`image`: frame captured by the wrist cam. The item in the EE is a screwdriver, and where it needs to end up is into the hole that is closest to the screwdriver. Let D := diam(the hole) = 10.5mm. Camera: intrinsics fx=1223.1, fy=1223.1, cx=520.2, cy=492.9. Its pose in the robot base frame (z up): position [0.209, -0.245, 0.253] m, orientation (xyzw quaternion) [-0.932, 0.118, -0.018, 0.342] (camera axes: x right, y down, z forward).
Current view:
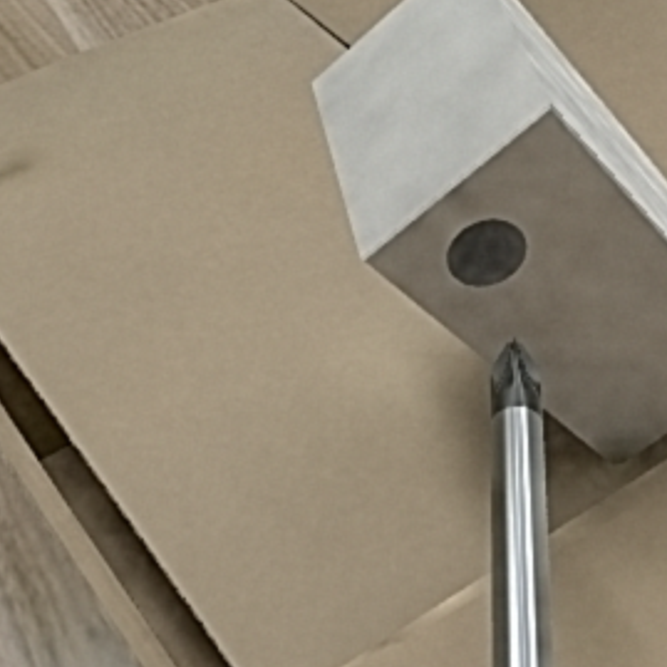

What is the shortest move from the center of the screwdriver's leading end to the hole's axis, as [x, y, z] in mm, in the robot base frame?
[0.0, 0.0, 3.8]

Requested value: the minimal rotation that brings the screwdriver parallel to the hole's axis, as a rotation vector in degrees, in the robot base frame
[1, 0, 13]

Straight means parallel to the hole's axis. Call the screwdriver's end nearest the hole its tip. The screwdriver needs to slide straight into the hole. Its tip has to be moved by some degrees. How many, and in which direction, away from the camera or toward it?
4.4 degrees, toward the camera.

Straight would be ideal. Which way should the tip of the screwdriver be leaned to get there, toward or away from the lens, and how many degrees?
Toward the lens, 4.4°

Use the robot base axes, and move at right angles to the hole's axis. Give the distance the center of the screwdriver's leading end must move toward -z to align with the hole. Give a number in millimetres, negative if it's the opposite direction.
-3.8

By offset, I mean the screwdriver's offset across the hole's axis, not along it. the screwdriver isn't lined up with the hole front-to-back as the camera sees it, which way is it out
back, away from the camera

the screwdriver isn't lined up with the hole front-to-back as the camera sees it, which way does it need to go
forward, toward the camera

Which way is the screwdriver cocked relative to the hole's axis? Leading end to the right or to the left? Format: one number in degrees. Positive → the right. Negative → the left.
12.8

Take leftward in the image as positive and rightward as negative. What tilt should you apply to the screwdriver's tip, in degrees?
12.8°
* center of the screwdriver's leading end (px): (514, 343)
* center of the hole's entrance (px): (487, 253)
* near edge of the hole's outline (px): (475, 222)
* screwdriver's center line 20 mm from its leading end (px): (517, 463)
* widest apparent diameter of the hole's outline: 83 px
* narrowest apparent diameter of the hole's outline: 64 px
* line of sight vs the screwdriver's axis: 41.6°
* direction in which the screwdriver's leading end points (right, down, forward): [-0.02, -0.75, 0.66]
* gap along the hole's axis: 13.1 mm
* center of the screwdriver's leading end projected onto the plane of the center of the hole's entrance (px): (489, 277)
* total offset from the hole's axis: 3.8 mm
